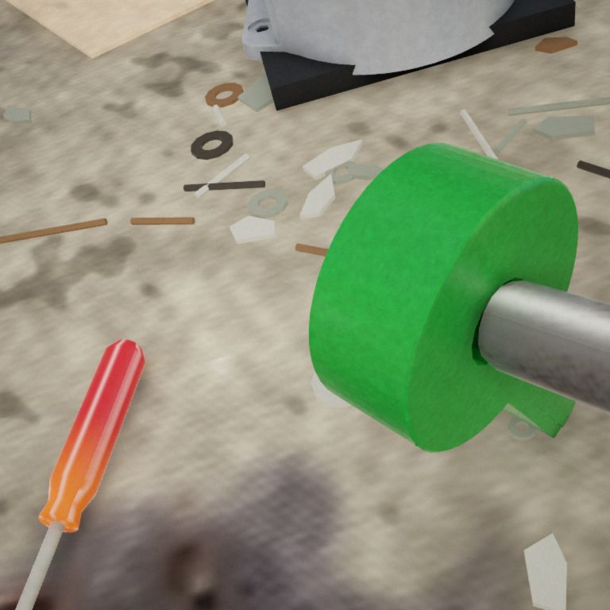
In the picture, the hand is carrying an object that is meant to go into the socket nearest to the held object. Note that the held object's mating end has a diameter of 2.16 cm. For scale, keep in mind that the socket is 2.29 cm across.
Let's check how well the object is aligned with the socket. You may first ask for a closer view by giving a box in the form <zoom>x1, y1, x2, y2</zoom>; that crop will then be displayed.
<zoom>410, 180, 610, 380</zoom>
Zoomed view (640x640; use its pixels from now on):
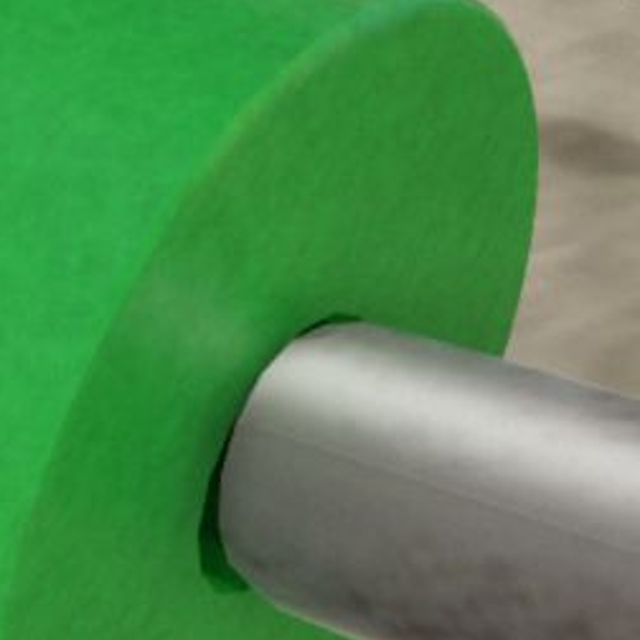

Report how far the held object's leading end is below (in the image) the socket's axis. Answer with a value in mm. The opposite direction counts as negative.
-0.3

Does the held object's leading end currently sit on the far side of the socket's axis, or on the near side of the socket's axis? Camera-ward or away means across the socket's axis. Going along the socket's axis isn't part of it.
near side

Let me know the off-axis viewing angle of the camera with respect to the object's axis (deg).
60 degrees

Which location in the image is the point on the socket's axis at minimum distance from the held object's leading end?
(320, 470)

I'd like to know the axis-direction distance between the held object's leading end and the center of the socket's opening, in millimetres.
2.7 mm

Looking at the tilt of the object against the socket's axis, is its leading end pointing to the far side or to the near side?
far side

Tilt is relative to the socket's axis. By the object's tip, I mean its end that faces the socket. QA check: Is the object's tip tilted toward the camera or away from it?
The tip is tilted 7° away from the camera.

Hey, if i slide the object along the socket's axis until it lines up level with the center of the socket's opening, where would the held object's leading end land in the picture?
(268, 442)

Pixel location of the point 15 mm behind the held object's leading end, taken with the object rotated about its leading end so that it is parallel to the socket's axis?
(485, 544)

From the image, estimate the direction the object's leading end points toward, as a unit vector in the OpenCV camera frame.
[-0.67, -0.27, 0.69]

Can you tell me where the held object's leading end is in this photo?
(300, 457)

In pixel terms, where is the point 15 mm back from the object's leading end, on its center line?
(485, 519)

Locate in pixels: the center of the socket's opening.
(289, 455)
